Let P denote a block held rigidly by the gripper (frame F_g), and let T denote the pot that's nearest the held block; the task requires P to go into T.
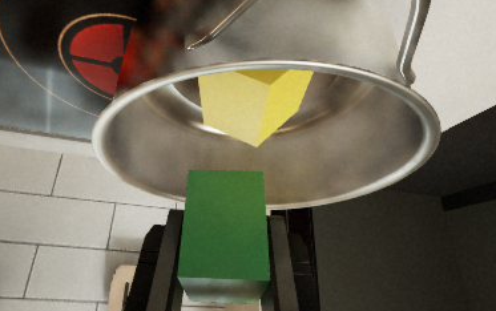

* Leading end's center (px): (225, 196)
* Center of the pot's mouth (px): (252, 171)
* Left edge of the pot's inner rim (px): (113, 169)
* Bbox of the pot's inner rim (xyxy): [101, 70, 429, 208]
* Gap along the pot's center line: 9.3 mm
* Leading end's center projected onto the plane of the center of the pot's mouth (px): (226, 174)
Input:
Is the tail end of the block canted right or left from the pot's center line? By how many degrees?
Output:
0.8° right
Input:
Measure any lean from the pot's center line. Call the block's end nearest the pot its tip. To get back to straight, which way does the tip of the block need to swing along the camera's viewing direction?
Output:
Toward the camera
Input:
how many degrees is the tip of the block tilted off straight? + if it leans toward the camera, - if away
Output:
-11.3°
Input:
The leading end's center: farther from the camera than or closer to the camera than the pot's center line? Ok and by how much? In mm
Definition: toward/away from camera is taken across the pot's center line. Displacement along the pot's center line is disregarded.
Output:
4.5 mm farther
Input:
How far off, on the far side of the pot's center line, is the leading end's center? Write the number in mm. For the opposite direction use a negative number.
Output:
4.5
